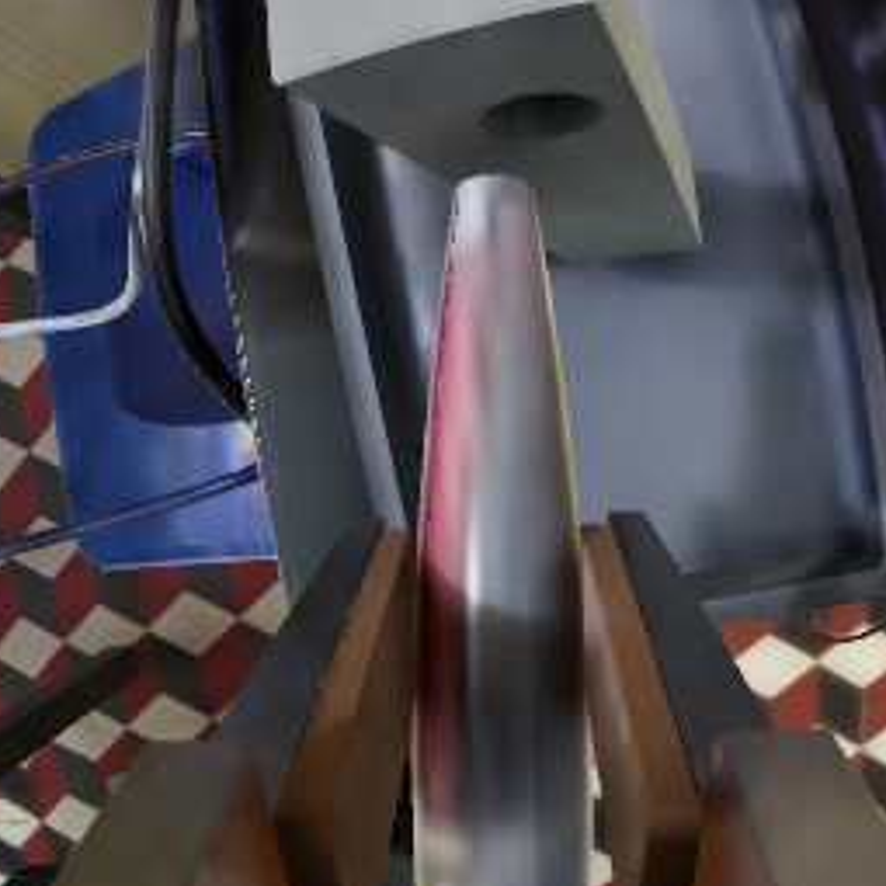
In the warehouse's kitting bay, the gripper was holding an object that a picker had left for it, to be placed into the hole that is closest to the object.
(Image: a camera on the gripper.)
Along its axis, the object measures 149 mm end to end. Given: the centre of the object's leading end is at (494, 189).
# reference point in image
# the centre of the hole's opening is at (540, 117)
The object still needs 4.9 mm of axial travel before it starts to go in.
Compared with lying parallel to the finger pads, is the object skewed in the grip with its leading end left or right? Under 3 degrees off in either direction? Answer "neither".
neither

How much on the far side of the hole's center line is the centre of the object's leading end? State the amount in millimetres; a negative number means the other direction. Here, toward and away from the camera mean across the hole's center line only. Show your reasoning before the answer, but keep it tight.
Leading end at (494, 189), hole at (540, 117)
Gap along the axis ≈ 4.9 mm
Pushed straight in, it lands at (488, 146)
Its miss has a component of 22.9 px away from the camera
Scale that way ≈ 3.36 px/mm
Offset = 22.9 / 3.36 = 6.8 mm
=> 6.8

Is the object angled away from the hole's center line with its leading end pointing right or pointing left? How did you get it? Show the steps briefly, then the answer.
Leading end at (494, 189)
50 mm back along its center line: (501, 676)
If it were straight, that would be at (546, 663)
The difference has a component of 44.2 px left
At about 9.62 px/mm, that's 44.2 / 9.62 = 4.6 mm
Its tail end leans asin(4.6 / 50) = 5° that way, so its leading end points right
=> Right

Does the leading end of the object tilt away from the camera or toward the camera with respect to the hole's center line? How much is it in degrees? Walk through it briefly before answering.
If it were straight, the object would be seen about 73° from end-on
It's seen about 68° from end-on
Its tail end leans 73 - 68 = 5° toward the camera, so its leading end points away from the camera
=> Away, 5 degrees
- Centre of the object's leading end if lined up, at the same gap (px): (546, 163)
